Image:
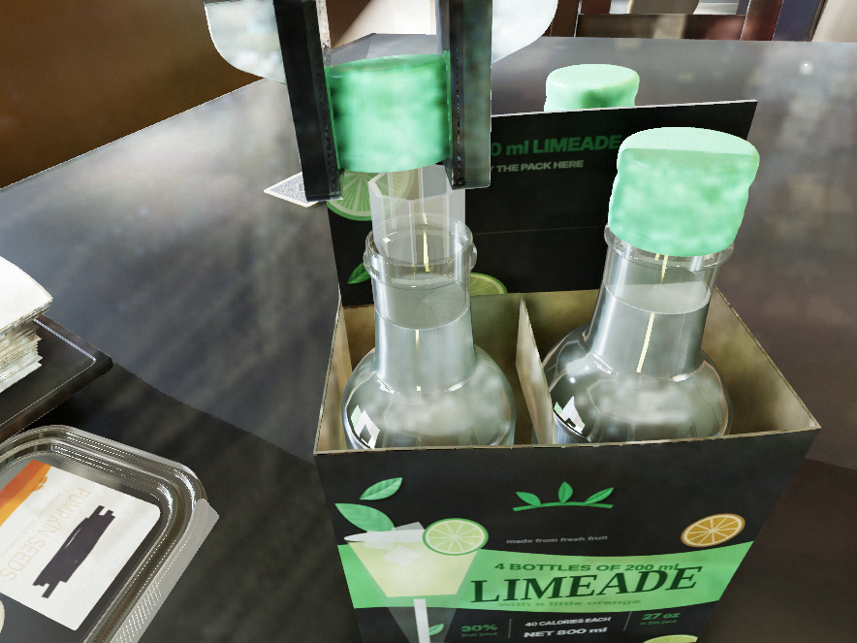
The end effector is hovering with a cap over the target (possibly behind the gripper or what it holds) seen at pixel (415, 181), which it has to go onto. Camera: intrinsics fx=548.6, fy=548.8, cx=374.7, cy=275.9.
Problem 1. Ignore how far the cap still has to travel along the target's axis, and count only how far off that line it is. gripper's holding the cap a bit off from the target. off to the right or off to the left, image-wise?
to the left
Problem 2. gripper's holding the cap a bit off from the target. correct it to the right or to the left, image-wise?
to the right
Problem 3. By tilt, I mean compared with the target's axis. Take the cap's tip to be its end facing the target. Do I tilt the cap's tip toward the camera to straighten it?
No.
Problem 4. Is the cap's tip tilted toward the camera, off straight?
Yes.
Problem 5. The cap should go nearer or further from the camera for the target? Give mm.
Nearer, 4.0 mm.
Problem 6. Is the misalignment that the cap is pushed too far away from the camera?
Yes
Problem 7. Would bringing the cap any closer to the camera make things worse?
No
